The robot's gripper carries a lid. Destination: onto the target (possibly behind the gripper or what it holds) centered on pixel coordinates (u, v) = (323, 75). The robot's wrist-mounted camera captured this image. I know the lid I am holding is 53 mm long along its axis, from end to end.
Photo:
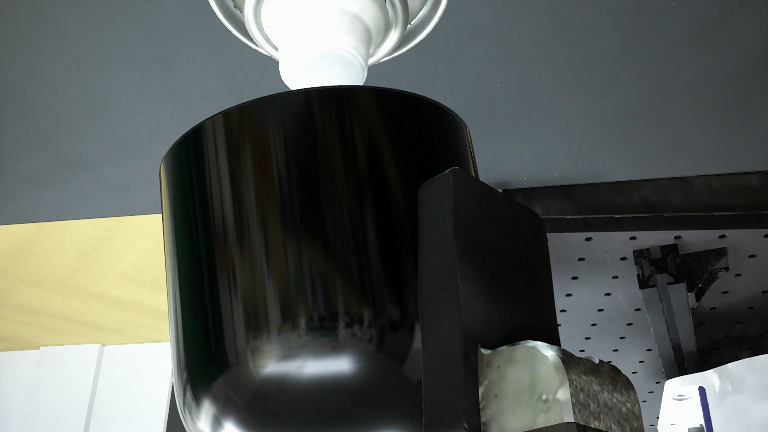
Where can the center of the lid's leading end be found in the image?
(318,168)

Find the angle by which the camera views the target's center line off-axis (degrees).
49

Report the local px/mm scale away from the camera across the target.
3.5

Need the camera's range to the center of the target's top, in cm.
15.3 cm

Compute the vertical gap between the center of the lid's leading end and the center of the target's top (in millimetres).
22.3

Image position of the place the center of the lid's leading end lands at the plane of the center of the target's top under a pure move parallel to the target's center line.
(323,69)

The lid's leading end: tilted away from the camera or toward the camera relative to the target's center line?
toward

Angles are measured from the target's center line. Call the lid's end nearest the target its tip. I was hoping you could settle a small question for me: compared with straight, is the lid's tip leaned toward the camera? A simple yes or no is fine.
Yes

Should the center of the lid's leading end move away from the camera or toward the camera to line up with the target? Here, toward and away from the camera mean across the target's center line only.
away

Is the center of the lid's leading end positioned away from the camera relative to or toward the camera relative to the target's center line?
toward

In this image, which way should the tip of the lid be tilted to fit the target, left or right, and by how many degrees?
Right, 9 degrees

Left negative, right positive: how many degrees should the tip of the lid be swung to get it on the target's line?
9°
